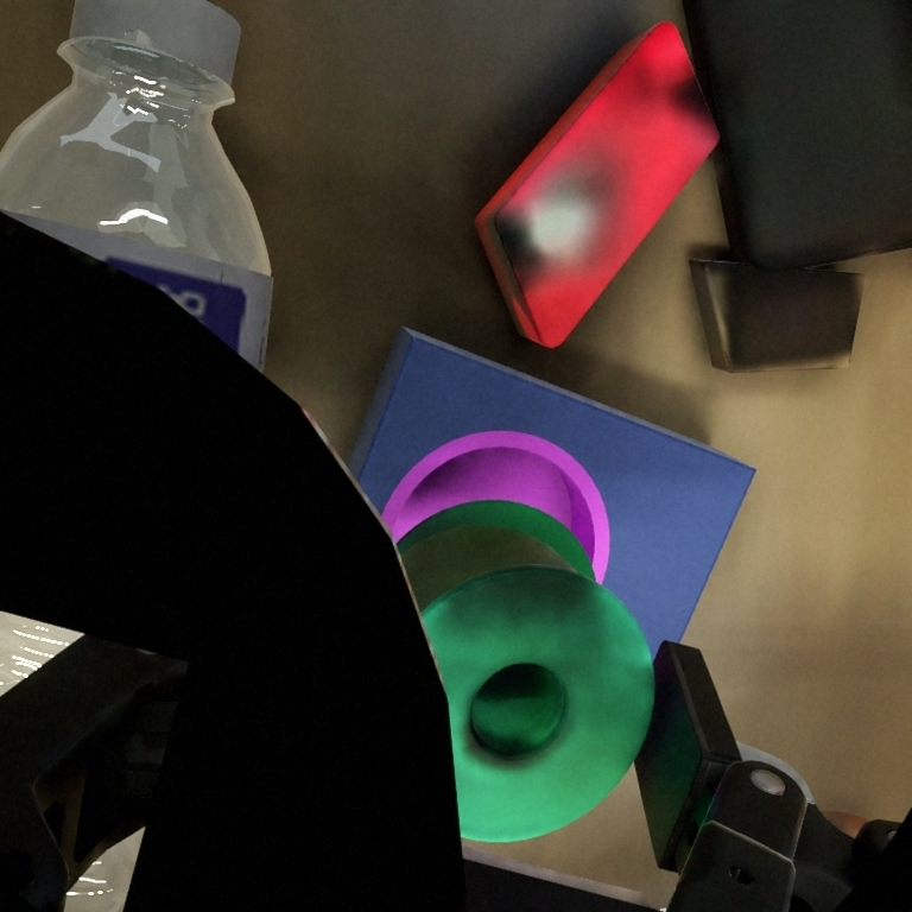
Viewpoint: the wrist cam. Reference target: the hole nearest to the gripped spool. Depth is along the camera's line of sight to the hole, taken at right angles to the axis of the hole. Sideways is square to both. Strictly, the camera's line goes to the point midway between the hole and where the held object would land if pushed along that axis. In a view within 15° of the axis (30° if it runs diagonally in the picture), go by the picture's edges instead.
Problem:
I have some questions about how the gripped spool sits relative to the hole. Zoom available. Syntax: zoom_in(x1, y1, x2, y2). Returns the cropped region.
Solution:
zoom_in(200, 320, 720, 840)
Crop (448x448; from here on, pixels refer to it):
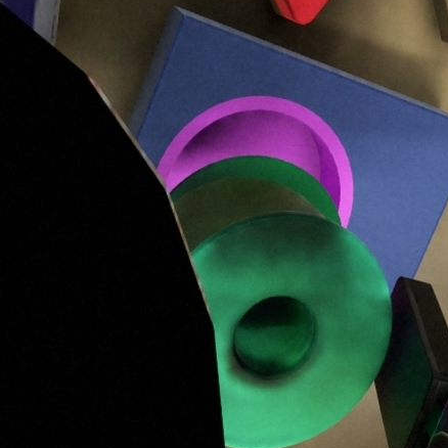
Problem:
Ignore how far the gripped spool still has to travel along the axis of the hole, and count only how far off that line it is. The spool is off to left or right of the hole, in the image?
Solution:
Left
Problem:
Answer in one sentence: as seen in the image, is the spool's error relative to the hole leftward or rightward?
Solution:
Its error is leftward.
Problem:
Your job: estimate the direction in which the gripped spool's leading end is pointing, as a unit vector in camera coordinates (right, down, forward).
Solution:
[-0.16, -0.27, 0.95]
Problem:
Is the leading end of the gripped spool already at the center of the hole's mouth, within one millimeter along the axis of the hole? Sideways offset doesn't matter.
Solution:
No
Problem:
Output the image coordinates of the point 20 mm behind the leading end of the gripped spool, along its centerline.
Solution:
(261,295)
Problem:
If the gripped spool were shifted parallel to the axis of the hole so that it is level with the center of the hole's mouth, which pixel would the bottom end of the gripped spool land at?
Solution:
(221,209)
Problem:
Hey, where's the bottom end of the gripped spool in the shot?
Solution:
(243,256)
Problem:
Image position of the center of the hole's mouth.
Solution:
(252,201)
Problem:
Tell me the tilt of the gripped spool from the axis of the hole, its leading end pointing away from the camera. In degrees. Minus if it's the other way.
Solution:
-4
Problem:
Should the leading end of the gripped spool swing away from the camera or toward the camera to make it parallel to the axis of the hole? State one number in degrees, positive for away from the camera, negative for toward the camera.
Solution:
+4
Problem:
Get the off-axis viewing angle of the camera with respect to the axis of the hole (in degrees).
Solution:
20
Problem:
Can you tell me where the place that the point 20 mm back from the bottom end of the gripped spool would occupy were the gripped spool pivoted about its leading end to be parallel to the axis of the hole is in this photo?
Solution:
(259,289)
